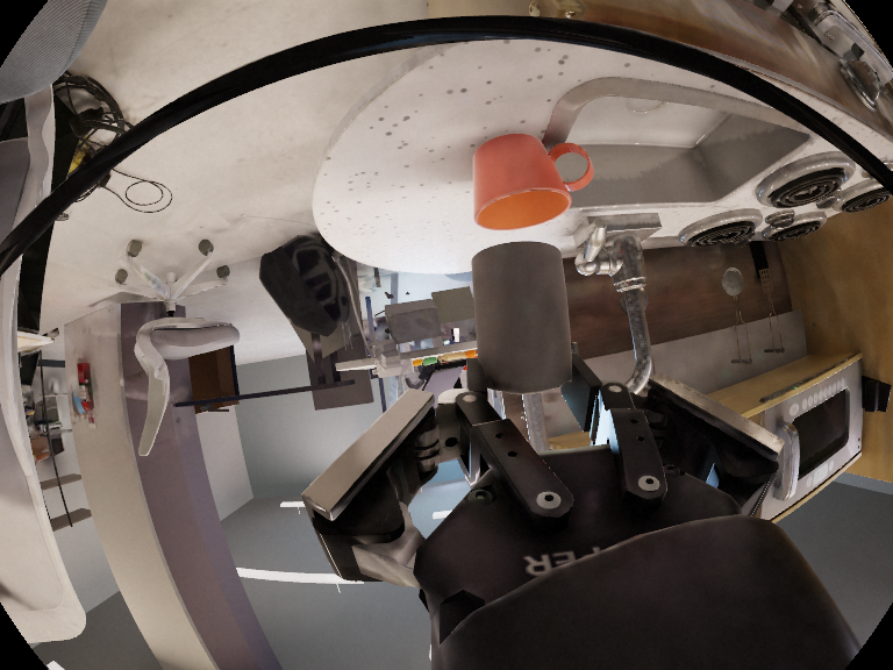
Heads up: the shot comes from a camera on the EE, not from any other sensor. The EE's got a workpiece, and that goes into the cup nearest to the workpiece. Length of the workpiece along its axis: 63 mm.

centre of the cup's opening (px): (523, 212)
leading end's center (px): (516, 257)
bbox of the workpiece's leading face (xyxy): [471, 240, 561, 271]
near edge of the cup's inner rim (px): (520, 193)
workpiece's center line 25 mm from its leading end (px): (521, 309)
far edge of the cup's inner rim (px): (526, 227)
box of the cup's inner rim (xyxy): [478, 191, 568, 229]
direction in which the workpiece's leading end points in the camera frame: [-0.05, -0.99, 0.14]
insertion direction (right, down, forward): [-0.16, -0.98, 0.08]
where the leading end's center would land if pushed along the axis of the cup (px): (501, 194)
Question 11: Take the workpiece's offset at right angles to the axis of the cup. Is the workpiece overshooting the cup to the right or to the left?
left
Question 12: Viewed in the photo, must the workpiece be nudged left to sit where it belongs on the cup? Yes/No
No
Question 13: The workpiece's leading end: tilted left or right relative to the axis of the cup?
right
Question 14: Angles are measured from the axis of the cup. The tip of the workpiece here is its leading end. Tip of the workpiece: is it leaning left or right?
Right.
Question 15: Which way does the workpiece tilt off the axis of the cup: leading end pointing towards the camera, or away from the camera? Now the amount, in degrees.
5 degrees away
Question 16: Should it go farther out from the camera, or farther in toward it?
Farther out from the camera, 31.1 mm.
